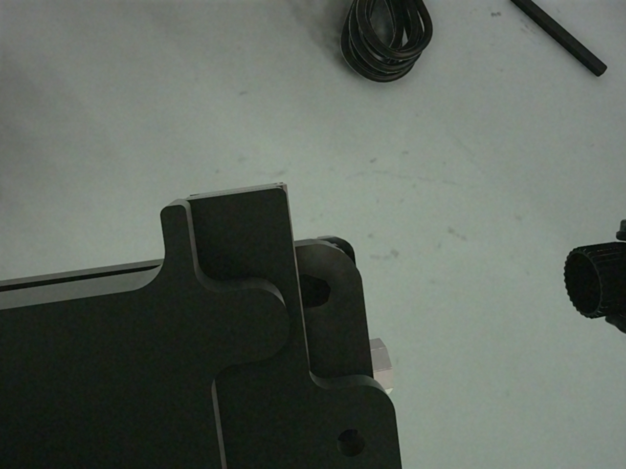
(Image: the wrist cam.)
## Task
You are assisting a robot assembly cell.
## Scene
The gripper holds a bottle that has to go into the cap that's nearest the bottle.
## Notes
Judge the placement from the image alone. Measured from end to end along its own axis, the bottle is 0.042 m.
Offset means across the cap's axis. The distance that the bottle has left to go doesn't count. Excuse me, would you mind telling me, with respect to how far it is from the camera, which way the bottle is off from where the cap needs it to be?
Too far from the camera
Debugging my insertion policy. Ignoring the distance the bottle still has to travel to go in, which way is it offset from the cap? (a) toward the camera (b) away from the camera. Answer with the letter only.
b
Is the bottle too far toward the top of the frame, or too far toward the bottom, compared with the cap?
Too far toward the bottom
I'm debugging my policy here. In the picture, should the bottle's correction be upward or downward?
Upward
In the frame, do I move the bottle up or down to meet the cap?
up
